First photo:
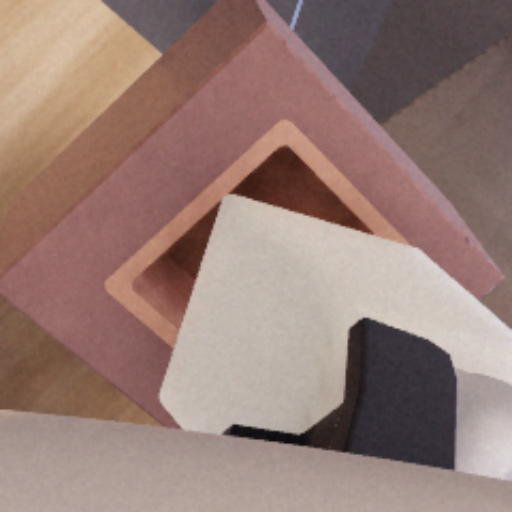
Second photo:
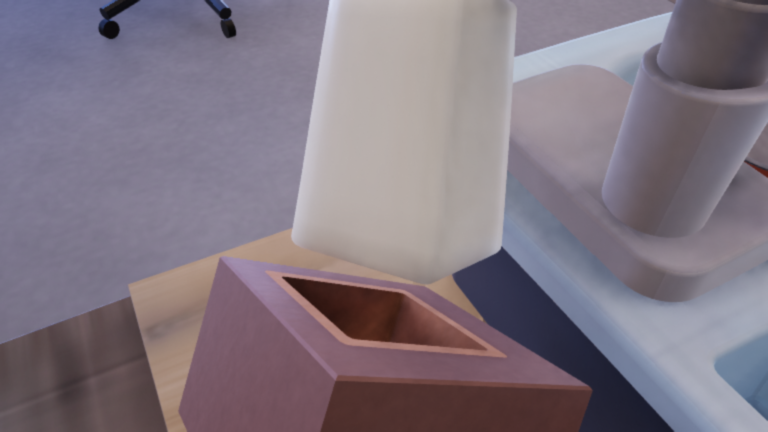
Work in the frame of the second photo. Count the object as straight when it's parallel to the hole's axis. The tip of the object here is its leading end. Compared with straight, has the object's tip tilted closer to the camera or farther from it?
Farther from the camera.
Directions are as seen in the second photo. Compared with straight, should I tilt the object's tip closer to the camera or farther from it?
Closer to the camera.
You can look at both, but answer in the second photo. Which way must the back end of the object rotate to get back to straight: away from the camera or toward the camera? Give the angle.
Away from the camera, 7°
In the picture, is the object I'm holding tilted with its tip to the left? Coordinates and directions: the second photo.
No
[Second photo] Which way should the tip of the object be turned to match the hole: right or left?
Left
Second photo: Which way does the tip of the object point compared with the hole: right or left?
Right
